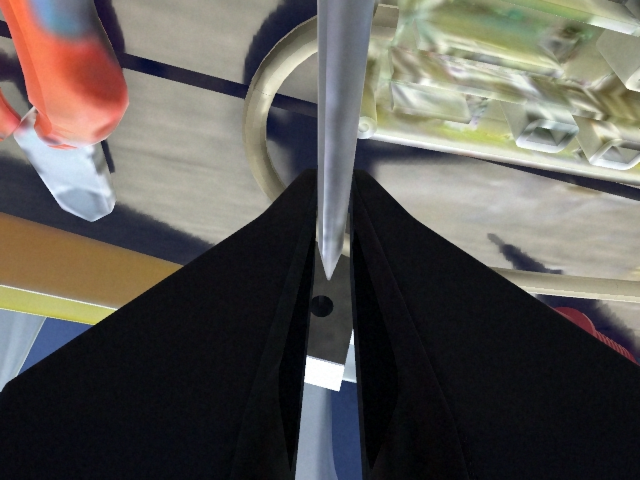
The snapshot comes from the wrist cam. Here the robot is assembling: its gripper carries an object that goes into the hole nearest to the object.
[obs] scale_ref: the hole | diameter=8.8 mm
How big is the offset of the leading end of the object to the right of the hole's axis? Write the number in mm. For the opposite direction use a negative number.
2
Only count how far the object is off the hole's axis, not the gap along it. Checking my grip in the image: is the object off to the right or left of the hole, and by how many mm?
Right, 2 mm
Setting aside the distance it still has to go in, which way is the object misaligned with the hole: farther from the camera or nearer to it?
Farther
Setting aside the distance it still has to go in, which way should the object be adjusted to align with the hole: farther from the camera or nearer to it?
Nearer
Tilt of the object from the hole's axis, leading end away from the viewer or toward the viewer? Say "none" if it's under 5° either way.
none
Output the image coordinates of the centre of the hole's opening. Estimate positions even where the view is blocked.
(321, 306)
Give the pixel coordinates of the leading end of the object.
(328, 279)
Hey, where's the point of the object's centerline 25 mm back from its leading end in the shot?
(331, 235)
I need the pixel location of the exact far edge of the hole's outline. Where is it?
(322, 295)
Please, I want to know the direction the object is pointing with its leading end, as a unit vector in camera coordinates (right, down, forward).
[-0.01, 0.57, 0.82]
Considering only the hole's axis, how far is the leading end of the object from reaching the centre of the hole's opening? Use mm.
15 mm
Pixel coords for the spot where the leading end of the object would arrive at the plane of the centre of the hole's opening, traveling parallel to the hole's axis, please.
(327, 299)
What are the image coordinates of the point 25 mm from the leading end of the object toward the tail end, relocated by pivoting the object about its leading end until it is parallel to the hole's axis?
(331, 234)
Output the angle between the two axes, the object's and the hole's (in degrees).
1
